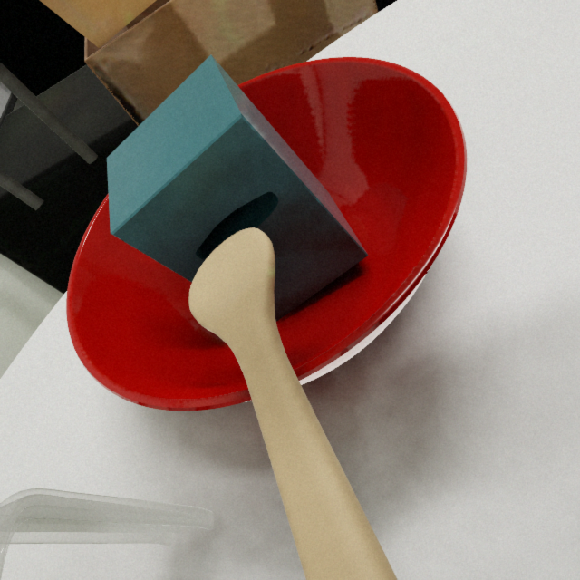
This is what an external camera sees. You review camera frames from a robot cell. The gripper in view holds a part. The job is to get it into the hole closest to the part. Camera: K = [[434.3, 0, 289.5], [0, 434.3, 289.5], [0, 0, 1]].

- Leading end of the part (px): (219,249)
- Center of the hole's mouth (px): (236,227)
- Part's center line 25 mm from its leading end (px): (237,295)
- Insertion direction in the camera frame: [-0.30, -0.70, 0.65]
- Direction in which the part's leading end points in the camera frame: [-0.31, -0.53, 0.79]
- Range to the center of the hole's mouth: 14.8 cm
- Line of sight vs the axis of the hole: 40°
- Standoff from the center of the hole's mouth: 15.1 mm
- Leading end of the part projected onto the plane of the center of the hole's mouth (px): (210,219)
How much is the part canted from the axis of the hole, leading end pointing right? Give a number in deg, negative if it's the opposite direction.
-3
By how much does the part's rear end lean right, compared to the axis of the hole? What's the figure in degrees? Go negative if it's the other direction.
3
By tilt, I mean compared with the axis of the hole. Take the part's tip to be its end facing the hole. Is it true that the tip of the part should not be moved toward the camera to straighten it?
No
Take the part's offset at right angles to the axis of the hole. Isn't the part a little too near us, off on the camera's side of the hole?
Yes
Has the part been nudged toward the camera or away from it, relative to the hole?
Toward it
